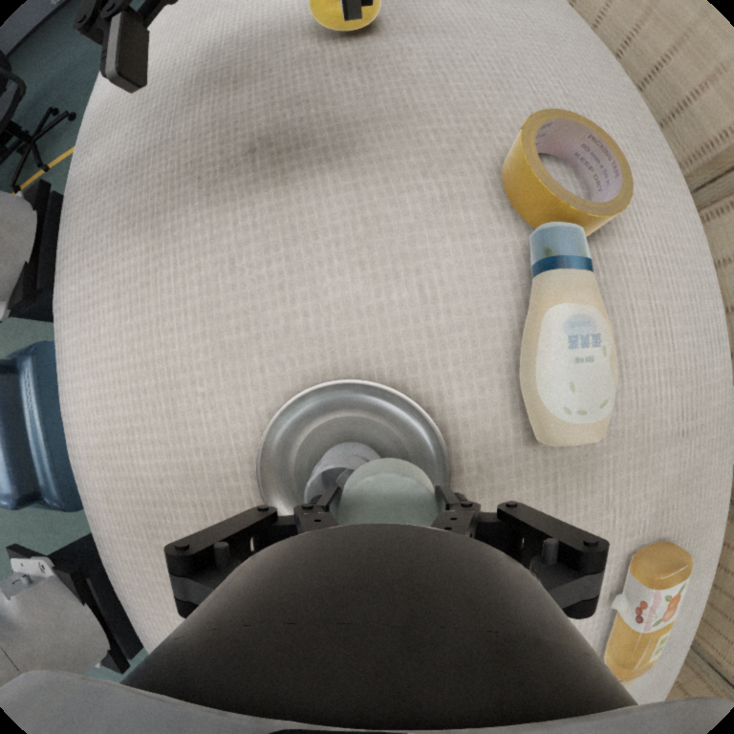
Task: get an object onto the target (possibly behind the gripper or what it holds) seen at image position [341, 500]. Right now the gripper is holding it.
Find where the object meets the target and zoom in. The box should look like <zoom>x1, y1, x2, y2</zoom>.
<zoom>210, 320, 500, 610</zoom>
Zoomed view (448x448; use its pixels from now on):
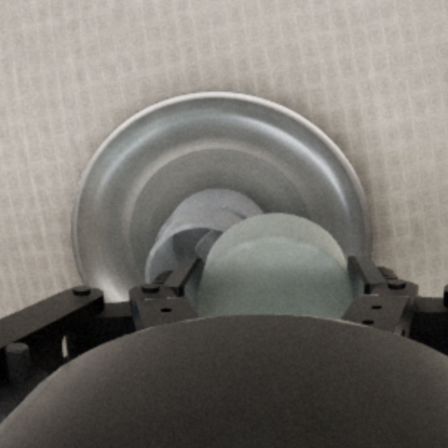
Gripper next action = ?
Swing the object's back end 6° nearer to the camera, pivoting on its leading end. Move the object 26 mm to the left and 8 mm further from the camera. Then guide it straight on.
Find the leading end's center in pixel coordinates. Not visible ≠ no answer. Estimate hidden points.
(275, 278)
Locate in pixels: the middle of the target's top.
(203, 279)
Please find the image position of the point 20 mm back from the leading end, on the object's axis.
(275, 306)
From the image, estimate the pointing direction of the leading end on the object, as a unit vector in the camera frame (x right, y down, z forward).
[0.06, -0.10, 0.99]
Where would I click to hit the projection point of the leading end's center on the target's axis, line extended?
(201, 283)
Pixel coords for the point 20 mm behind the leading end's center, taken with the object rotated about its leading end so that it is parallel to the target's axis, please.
(274, 300)
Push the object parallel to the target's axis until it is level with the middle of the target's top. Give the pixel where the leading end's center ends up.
(275, 274)
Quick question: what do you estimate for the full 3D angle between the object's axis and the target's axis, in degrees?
6°
